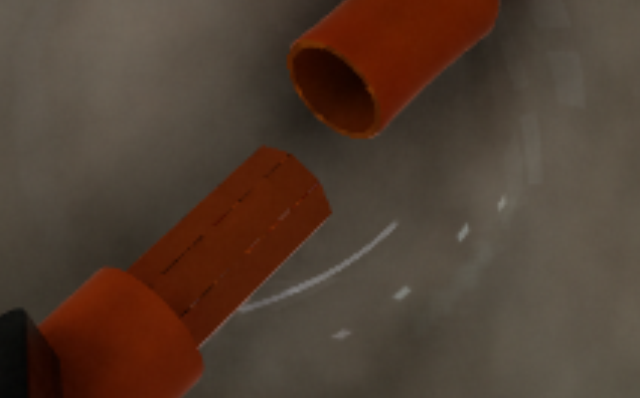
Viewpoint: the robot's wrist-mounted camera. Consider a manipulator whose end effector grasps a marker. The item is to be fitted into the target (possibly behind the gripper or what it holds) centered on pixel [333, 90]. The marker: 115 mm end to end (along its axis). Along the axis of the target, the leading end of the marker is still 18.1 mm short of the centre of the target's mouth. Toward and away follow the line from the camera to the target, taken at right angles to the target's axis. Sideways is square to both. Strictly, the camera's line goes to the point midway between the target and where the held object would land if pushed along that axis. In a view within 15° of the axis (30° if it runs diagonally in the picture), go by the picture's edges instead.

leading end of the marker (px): (291, 186)
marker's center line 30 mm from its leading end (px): (131, 340)
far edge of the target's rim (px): (314, 109)
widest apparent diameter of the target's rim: 105 px
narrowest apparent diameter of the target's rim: 55 px
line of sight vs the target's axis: 58 degrees
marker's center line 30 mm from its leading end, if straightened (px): (130, 339)
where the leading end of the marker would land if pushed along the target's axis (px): (376, 106)
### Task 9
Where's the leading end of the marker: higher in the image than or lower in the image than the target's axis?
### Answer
lower
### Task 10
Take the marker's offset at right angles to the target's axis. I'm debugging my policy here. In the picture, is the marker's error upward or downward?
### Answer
Downward
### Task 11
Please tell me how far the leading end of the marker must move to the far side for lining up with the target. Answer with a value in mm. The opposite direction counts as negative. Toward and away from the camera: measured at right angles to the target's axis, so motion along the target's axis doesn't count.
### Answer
5
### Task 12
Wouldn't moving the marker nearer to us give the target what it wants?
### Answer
No
